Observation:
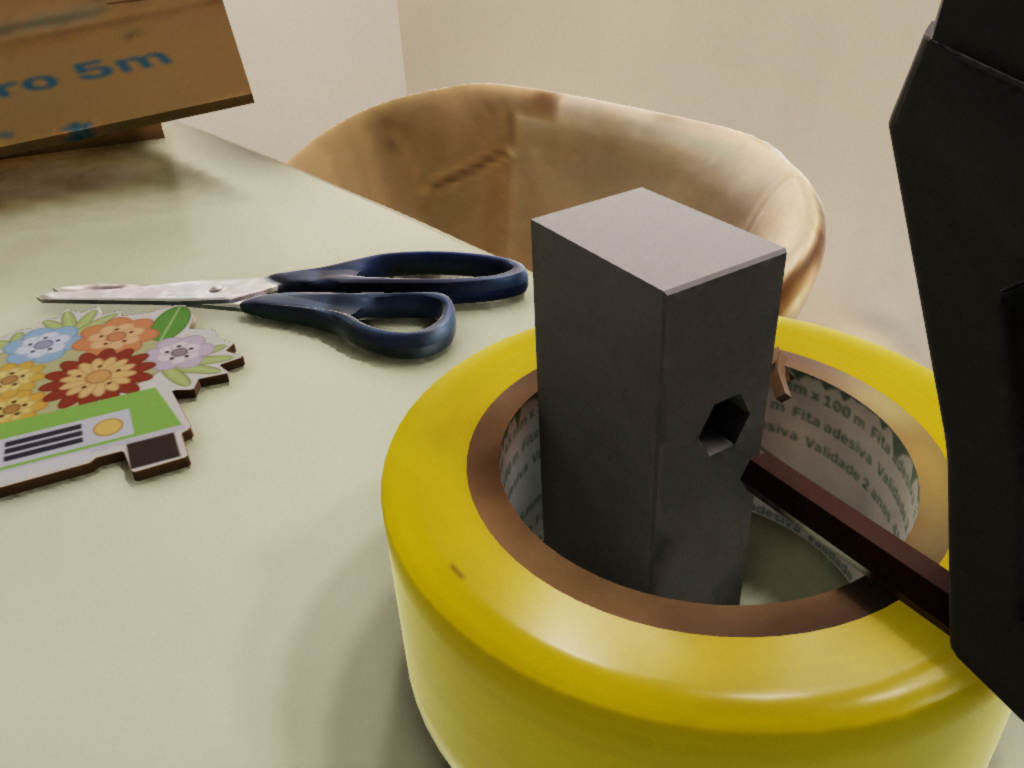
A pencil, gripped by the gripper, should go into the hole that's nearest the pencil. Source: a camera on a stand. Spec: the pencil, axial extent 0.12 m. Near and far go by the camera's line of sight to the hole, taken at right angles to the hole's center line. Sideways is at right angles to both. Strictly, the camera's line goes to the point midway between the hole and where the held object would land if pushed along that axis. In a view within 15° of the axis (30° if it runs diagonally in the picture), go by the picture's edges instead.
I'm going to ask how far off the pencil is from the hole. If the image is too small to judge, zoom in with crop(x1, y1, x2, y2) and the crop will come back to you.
crop(580, 320, 890, 630)
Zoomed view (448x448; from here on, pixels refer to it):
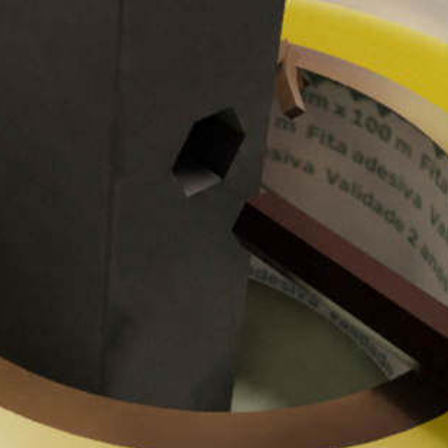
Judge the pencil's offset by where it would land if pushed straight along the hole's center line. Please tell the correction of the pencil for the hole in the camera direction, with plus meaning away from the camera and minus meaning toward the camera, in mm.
-4 mm
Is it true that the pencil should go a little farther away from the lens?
No
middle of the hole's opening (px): (209, 152)
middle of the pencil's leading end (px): (254, 217)
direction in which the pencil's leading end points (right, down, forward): [-0.52, -0.43, 0.74]
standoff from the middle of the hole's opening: 8 mm
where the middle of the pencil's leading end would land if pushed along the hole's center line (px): (207, 184)
